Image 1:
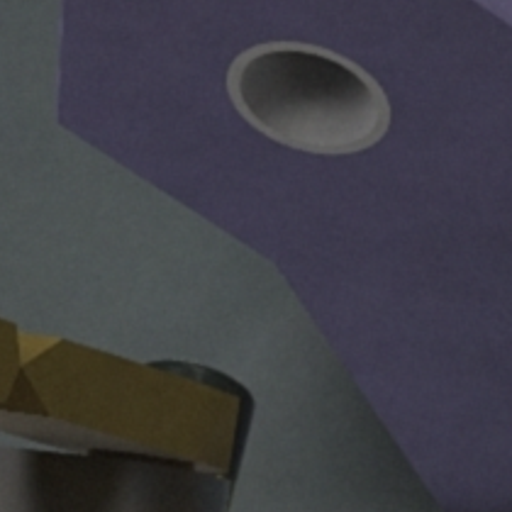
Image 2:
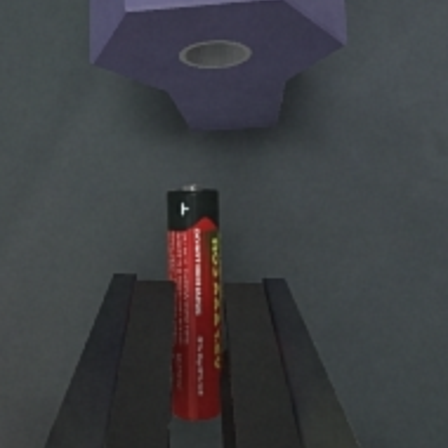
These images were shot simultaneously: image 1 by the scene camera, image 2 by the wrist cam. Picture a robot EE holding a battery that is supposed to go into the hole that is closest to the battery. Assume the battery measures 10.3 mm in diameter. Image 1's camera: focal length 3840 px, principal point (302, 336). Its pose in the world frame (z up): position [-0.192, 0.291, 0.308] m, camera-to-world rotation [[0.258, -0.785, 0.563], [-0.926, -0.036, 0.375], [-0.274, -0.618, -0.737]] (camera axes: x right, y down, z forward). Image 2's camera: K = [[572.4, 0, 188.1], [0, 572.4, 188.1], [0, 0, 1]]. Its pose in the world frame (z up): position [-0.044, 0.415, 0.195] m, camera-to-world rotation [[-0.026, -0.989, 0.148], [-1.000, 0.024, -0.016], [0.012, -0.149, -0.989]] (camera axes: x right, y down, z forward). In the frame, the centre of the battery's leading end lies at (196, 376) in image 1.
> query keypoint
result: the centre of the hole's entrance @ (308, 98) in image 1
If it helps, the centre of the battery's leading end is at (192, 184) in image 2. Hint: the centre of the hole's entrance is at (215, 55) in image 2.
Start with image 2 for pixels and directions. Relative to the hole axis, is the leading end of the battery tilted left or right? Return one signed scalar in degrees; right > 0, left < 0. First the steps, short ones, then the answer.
Leading end at (192, 184)
30 mm back along its center line: (195, 338)
If it were straight, that would be at (196, 343)
The difference has a component of 1.7 px left
At about 5.24 px/mm, that's 1.7 / 5.24 = 0.3 mm
Its tail end leans asin(0.3 / 30) = 1° that way, so its leading end points right
=> 1

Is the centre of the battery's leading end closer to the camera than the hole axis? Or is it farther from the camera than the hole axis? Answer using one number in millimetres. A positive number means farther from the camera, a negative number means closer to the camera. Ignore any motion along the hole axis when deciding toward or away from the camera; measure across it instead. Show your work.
Image 2: leading end at (192, 184), hole at (215, 55)
Image 1: leading end at (196, 376), hole at (308, 98)
Let g be the gap along the axis, d the offset away from image 2's camera, and s the offset to the right in image 2
s ≈ -5.1 mm
In image 2 it looks 24.3 mm out along the axis: 0.93 g + 0.37 d + 0.01 s = 24.3
In image 1 it looks -1.3 mm across the axis (right is positive): 0.51 d + 0.86 s = -1.3
Solving: g = 23.8 mm, d = 6.1 mm
=> 6.1

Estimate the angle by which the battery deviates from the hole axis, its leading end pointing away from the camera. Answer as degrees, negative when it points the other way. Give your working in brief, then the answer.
If it were straight, the battery would be seen about 81° from end-on
It's seen about 91° from end-on
Its tail end leans 91 - 81 = 10° farther from the camera, so its leading end points closer to the camera
=> -10
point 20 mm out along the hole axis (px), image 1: (242, 291)
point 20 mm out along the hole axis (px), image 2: (218, 158)
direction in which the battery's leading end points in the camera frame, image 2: [-0.02, -1.00, -0.02]
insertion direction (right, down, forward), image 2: [-0.03, -0.99, 0.15]
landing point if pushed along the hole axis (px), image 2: (189, 67)
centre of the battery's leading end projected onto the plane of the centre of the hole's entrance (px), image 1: (274, 149)
